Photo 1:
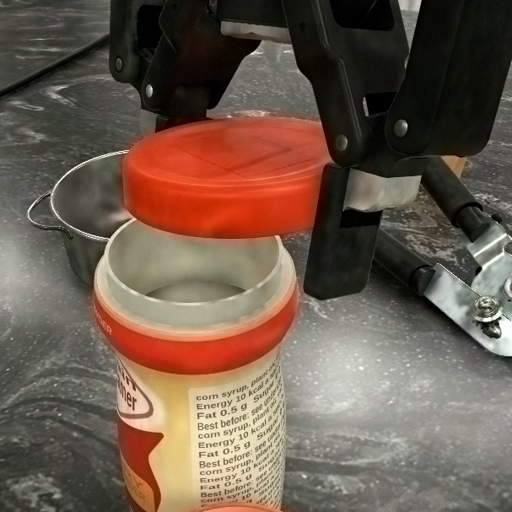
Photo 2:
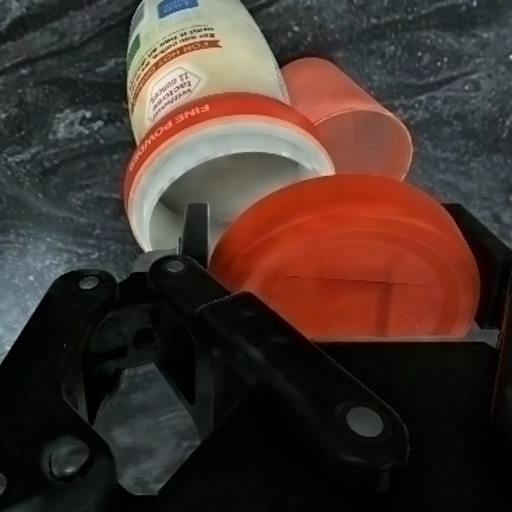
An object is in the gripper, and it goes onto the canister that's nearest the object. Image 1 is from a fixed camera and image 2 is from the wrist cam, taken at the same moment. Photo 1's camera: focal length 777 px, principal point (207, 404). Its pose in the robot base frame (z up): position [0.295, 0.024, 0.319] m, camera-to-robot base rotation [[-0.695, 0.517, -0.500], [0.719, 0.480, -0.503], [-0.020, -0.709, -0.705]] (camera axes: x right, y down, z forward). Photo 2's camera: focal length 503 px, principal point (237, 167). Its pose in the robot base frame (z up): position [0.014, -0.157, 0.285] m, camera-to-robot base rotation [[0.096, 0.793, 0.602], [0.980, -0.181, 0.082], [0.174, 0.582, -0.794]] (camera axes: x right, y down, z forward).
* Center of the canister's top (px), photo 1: (193, 249)
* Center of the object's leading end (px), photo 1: (242, 192)
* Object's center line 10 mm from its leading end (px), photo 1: (241, 160)
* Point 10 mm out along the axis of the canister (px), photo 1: (192, 225)
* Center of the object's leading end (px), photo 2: (334, 281)
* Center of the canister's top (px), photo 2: (240, 227)
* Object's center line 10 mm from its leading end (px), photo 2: (341, 308)
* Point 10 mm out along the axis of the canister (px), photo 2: (246, 248)
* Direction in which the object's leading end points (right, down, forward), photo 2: [-0.03, -0.52, 0.86]
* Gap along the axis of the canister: 30.6 mm
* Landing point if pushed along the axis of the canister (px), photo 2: (304, 212)
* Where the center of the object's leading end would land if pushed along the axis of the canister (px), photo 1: (241, 272)
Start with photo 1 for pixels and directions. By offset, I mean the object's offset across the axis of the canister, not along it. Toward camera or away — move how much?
14.6 mm away from the camera.
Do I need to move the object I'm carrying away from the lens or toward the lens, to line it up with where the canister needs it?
I need to move it away from the lens.
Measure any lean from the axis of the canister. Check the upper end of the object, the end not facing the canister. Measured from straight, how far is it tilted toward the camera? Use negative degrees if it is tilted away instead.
-9.8°
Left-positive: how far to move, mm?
16.5 mm
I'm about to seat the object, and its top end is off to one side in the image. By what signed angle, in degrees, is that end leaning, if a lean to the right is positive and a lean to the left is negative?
-1.6°
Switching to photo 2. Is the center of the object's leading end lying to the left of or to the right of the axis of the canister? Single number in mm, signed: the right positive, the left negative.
21.8
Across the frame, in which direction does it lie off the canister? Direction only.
right
